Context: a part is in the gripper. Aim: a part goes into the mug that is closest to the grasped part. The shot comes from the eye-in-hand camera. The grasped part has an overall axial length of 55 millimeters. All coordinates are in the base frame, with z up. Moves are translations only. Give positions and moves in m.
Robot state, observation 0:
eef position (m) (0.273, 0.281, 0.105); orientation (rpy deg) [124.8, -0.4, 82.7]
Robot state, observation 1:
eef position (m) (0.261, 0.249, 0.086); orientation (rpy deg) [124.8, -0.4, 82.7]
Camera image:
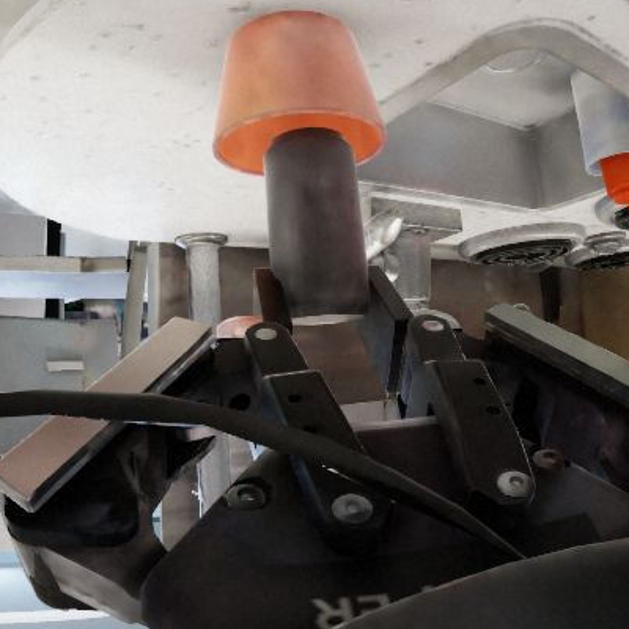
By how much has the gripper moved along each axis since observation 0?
(-0.012, -0.032, -0.019)
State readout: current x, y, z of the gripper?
(0.261, 0.249, 0.086)
